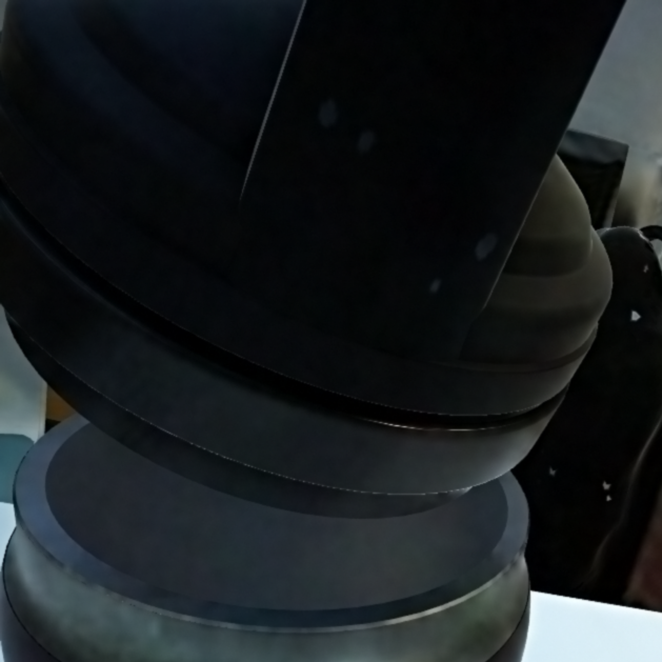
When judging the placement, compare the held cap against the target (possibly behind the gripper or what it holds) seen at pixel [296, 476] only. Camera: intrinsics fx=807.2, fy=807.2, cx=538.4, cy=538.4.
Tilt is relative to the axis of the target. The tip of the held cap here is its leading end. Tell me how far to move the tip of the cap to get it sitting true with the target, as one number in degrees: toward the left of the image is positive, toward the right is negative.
-14.2°
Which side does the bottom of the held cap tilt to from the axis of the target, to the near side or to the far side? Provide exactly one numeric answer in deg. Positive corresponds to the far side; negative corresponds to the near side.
11.6
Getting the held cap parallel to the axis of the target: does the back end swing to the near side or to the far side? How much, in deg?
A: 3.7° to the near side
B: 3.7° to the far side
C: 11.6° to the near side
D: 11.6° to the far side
D
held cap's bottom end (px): [283, 346]
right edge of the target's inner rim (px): [505, 492]
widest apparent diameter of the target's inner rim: 464 px
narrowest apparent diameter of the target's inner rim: 221 px
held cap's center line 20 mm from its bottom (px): [328, 225]
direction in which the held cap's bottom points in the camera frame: [-0.48, 0.67, 0.57]
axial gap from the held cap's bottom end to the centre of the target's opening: 22 mm
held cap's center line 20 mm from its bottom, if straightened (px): [290, 204]
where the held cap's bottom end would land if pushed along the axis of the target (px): [277, 476]
